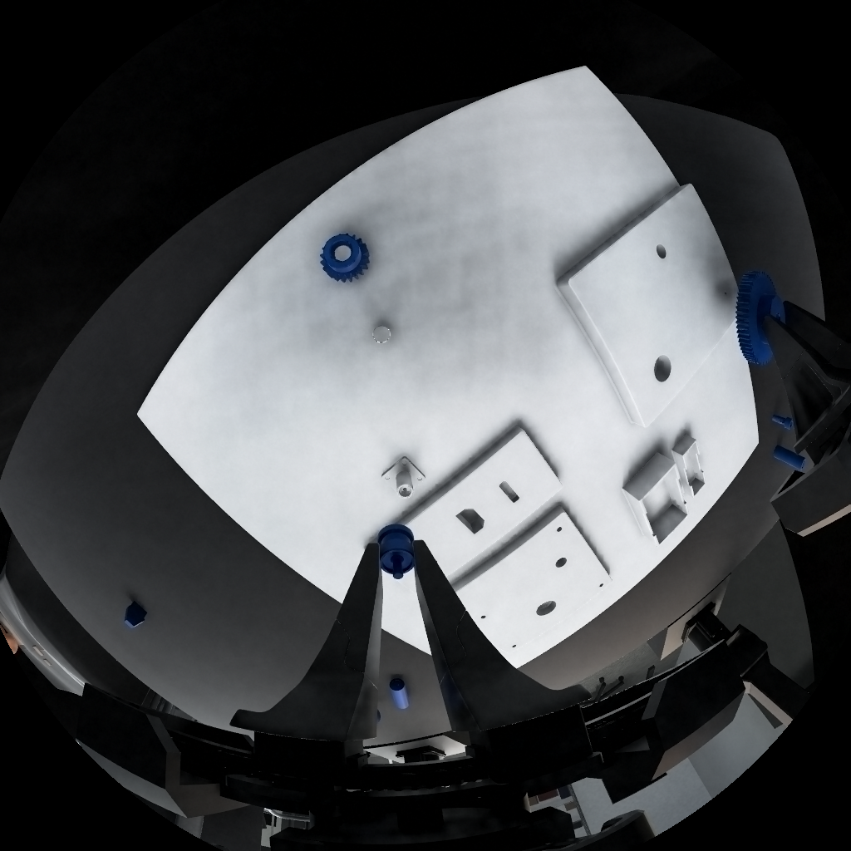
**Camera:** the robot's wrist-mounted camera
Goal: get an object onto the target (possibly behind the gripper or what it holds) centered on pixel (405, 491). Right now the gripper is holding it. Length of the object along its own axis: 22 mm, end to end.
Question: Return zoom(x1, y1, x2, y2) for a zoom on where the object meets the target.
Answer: zoom(340, 470, 480, 610)
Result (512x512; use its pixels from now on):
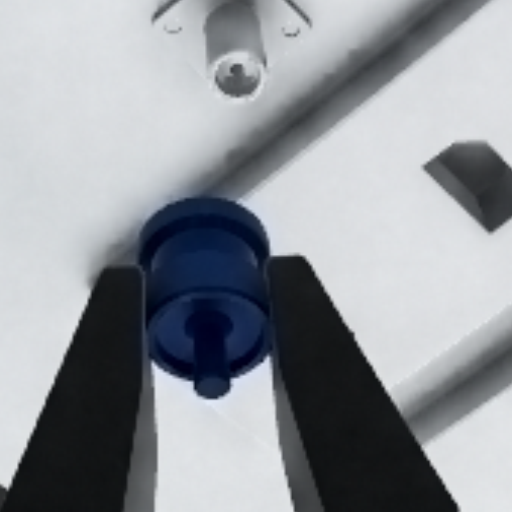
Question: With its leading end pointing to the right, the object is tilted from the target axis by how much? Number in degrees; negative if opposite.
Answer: 0
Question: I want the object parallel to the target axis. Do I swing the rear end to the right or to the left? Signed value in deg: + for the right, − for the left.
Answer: 0
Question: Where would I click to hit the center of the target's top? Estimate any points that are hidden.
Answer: (238, 77)
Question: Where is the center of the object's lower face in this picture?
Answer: (202, 247)
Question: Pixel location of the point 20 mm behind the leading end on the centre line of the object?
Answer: (211, 373)
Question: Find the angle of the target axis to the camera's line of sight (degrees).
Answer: 29°
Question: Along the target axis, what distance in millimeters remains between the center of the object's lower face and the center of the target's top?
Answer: 36.9 mm
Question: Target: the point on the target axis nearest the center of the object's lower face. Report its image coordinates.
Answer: (258, 237)
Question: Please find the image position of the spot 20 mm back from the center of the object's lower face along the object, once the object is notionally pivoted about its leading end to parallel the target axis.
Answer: (210, 369)
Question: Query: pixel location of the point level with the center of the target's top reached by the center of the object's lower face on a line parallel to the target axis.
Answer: (194, 84)
